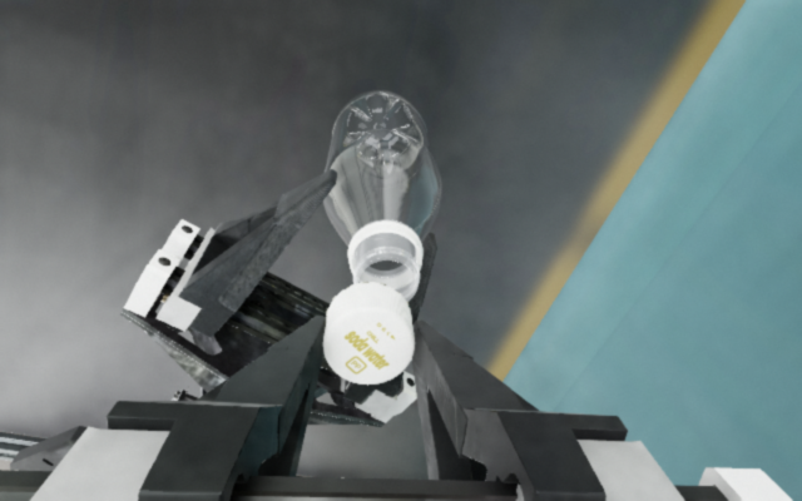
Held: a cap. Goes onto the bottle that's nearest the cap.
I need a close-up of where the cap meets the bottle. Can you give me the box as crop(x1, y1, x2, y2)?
crop(270, 210, 440, 380)
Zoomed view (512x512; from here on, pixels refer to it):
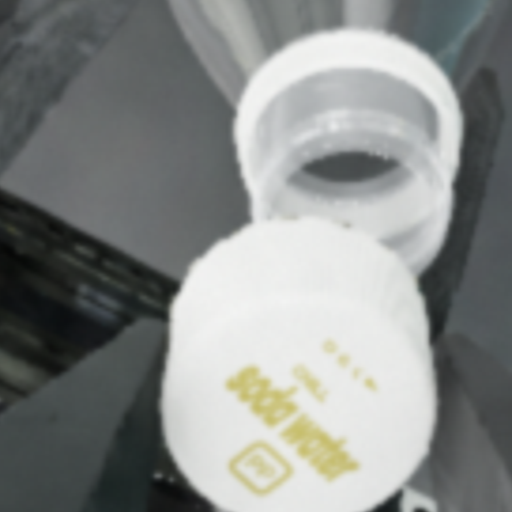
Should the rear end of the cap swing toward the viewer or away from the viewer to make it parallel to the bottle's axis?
Away
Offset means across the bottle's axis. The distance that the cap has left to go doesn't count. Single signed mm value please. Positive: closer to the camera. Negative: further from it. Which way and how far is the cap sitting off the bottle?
-3.2
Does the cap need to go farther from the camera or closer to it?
Closer to the camera, by 3.2 mm.
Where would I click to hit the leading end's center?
(299, 330)
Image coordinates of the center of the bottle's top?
(353, 223)
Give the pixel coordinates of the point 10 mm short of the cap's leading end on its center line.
(300, 376)
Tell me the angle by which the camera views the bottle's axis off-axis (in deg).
36
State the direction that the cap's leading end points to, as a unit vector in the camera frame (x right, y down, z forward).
[-0.07, -0.38, 0.92]
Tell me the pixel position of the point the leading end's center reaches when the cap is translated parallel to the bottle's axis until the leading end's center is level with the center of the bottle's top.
(300, 244)
